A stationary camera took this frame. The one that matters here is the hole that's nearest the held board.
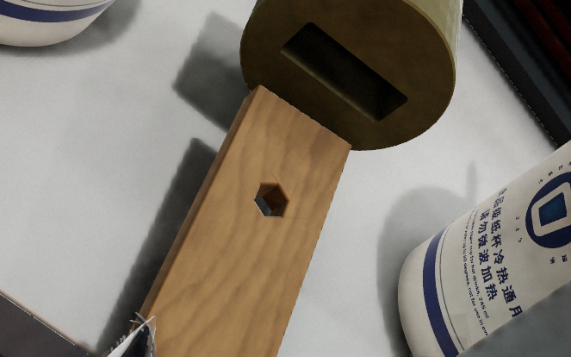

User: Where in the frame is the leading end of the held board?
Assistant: (299, 121)
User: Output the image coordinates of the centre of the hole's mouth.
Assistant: (344, 75)
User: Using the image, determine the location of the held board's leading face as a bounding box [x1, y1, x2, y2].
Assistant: [244, 82, 353, 157]
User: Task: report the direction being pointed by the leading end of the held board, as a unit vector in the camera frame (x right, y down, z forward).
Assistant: [0.30, -0.77, 0.57]
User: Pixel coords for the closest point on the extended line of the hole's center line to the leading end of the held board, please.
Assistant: (338, 99)
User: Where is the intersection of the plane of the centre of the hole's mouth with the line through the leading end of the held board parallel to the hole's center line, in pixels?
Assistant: (306, 97)
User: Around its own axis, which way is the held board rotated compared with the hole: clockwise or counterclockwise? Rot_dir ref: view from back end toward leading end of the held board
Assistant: counterclockwise
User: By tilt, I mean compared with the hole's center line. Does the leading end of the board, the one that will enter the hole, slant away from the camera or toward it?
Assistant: toward
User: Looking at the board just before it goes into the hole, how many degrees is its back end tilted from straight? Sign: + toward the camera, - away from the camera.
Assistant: -8°
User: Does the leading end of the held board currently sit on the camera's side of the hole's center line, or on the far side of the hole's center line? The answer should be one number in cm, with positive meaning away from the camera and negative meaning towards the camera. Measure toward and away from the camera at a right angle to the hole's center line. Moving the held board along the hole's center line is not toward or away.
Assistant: +1.00
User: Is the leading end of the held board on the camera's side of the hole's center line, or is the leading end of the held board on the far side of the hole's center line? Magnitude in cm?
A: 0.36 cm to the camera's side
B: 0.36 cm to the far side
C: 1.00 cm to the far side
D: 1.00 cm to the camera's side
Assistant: C
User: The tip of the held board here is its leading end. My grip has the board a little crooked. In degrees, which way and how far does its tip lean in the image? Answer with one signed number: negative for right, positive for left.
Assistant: -5°
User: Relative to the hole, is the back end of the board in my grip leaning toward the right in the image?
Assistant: No
